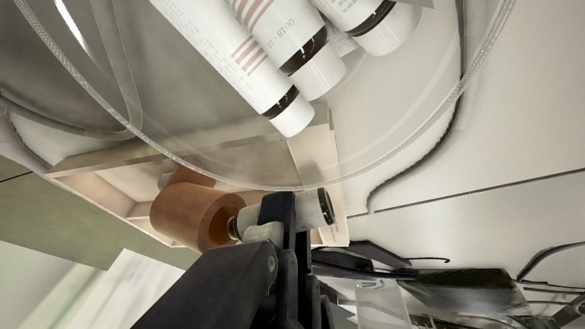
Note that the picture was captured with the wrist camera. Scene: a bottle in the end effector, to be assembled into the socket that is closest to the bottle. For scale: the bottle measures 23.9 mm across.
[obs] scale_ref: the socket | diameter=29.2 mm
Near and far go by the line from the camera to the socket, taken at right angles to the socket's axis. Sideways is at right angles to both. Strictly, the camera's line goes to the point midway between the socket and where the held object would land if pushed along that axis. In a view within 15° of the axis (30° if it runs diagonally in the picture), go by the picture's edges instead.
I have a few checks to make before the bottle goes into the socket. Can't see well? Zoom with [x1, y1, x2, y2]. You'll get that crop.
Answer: [160, 109, 380, 329]
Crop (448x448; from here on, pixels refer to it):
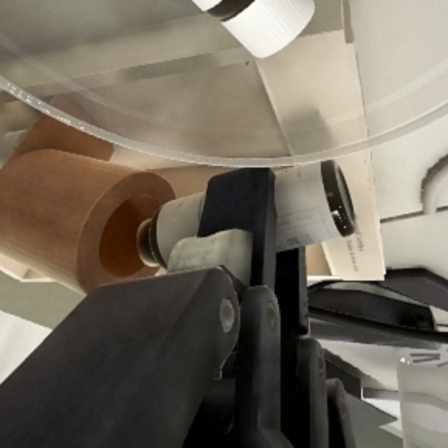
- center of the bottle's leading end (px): x=151, y=242
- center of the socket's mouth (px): x=134, y=235
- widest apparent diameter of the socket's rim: 90 px
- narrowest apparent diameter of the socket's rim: 57 px
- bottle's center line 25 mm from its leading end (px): x=214, y=226
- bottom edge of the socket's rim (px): x=115, y=277
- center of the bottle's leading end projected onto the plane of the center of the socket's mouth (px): x=135, y=237

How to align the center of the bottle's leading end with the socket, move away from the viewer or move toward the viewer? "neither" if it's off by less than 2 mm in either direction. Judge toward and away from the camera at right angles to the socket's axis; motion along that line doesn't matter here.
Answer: neither

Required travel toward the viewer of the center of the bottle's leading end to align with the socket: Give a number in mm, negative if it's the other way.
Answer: 1
